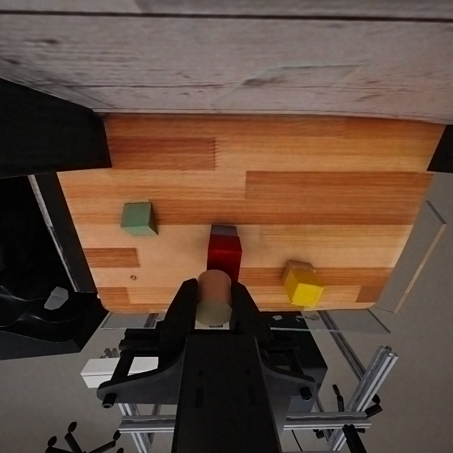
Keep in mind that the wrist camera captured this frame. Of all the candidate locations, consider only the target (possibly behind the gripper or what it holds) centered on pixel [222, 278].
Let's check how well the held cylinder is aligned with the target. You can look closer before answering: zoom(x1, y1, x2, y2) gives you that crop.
zoom(150, 210, 270, 330)
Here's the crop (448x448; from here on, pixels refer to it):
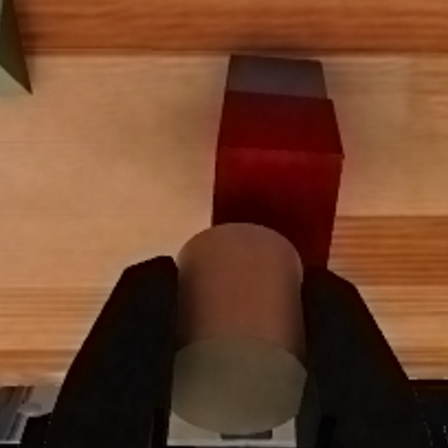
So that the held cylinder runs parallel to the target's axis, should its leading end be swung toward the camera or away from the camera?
Away
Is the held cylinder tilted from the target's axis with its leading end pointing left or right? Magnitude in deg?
1 degree right
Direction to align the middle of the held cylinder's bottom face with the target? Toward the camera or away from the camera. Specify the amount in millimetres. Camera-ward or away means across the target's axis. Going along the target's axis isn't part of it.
3.3 mm away
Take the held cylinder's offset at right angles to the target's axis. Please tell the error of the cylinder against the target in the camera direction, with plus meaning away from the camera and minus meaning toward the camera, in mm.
-3.3 mm
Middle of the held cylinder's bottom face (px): [238, 268]
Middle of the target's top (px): [269, 257]
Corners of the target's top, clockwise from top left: [214, 146], [345, 156], [315, 352], [202, 346]
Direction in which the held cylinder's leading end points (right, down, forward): [0.00, -0.47, 0.88]
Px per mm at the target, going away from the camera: 3.3
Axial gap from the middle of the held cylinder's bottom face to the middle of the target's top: 8.0 mm
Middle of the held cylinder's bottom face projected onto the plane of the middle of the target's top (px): [240, 245]
